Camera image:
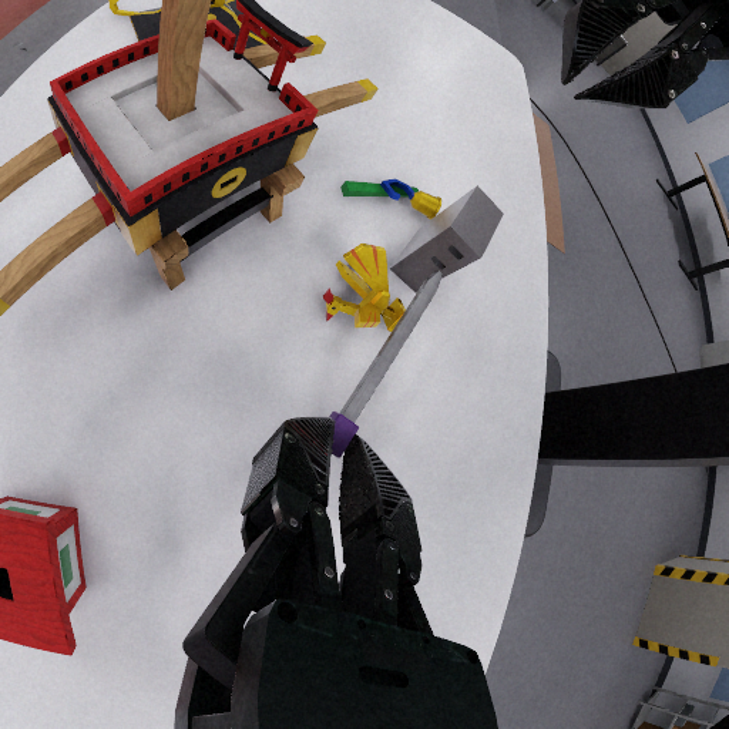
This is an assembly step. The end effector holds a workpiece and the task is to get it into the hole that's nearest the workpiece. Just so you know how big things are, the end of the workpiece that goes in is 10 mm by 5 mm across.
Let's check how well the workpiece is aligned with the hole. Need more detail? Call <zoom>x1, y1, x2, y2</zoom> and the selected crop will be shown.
<zoom>380, 190, 530, 340</zoom>
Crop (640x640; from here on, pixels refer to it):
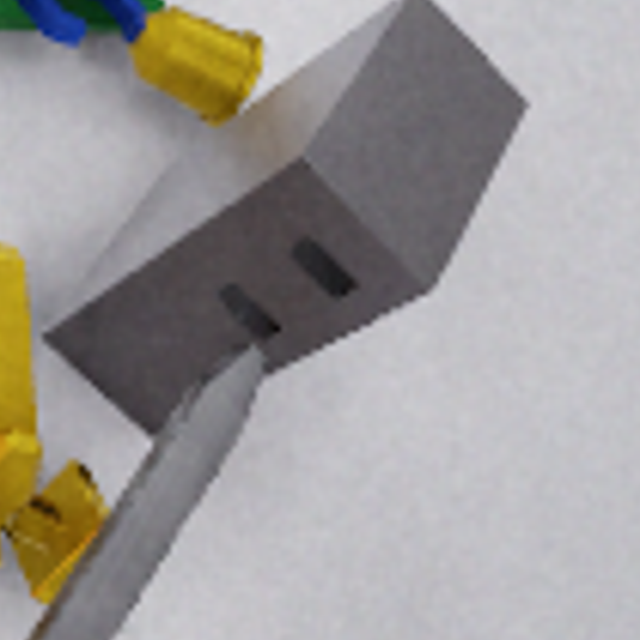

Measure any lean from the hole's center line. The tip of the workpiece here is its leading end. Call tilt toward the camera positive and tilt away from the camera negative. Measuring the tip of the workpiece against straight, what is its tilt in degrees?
+8°

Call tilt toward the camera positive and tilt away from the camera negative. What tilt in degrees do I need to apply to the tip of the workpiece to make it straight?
-8°

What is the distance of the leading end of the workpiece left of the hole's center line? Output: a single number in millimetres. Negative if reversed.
-4

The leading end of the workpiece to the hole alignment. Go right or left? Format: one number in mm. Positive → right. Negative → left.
-4

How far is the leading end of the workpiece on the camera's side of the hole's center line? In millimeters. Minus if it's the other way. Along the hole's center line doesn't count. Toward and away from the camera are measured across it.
2

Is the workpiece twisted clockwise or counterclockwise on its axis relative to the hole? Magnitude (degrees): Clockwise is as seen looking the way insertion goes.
Hard to tell from this view: probably between 30° clockwise and 6° counterclockwise. I'd look again from closer, or from another side.
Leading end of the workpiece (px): [252, 352]
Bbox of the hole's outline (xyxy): [211, 281, 283, 342]
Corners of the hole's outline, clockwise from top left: [211, 295], [234, 281], [283, 329], [259, 342]
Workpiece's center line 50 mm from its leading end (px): [95, 599]
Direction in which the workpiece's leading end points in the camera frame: [0.53, -0.82, 0.23]
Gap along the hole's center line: 8 mm
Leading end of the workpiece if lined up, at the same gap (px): [226, 344]
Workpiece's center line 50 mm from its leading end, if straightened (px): [109, 582]
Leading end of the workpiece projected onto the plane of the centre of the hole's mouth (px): [272, 319]
